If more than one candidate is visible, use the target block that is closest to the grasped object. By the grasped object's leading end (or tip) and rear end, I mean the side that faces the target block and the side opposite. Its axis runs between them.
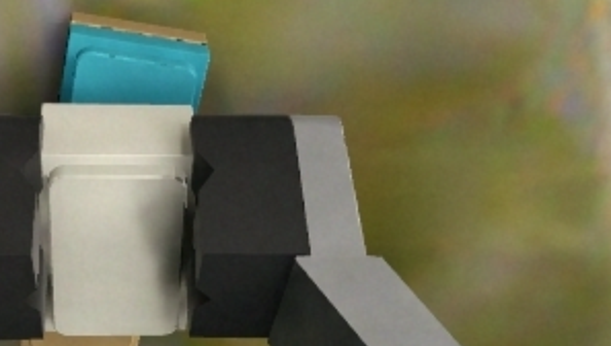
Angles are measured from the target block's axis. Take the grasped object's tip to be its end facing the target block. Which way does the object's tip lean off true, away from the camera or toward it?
Toward
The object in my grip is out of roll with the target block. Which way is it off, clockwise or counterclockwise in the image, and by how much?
Counterclockwise, by 9°.
